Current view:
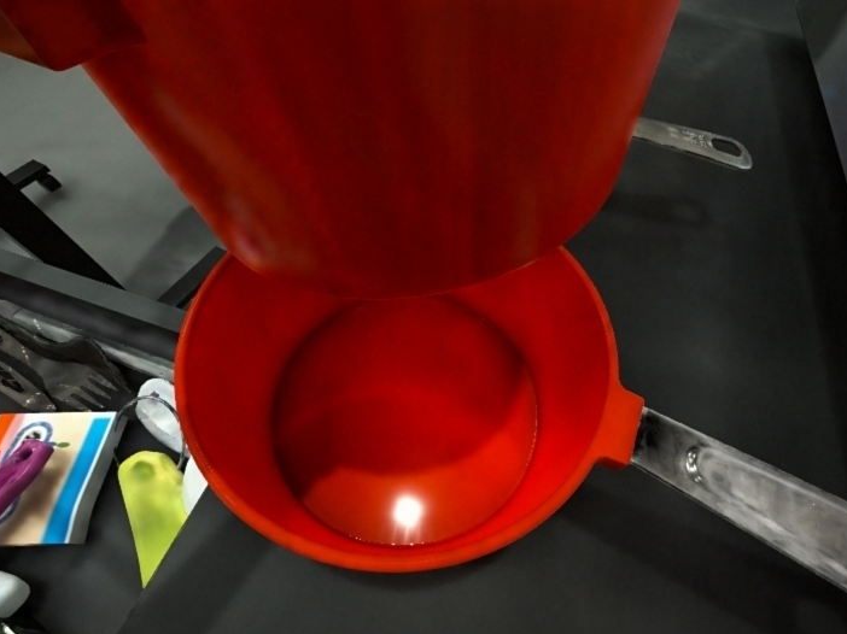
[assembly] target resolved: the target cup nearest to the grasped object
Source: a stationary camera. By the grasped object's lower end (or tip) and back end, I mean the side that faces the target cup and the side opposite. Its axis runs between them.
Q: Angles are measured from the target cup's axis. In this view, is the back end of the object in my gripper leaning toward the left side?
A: Yes

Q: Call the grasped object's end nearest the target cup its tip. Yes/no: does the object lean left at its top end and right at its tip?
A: yes

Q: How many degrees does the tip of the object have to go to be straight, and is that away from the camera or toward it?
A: 6°, away from the camera

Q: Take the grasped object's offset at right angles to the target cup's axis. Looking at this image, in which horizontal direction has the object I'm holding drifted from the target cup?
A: To the right.

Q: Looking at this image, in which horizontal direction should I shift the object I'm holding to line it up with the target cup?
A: To the left.

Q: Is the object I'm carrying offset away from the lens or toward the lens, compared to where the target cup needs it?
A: It's offset away from the lens.
